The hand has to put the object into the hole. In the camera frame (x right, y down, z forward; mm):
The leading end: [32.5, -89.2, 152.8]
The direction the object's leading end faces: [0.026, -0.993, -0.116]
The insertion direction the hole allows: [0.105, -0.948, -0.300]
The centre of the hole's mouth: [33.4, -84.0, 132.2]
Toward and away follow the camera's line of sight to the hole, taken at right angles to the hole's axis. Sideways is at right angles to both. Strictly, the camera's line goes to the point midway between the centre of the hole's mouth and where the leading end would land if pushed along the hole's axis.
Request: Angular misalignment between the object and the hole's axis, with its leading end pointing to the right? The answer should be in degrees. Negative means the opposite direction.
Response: -6

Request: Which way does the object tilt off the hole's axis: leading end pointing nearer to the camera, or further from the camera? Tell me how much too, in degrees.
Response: 10° further

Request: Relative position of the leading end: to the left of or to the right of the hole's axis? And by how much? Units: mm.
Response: 4.5 mm left

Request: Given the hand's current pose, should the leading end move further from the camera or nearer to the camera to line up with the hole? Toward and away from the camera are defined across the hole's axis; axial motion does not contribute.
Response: nearer
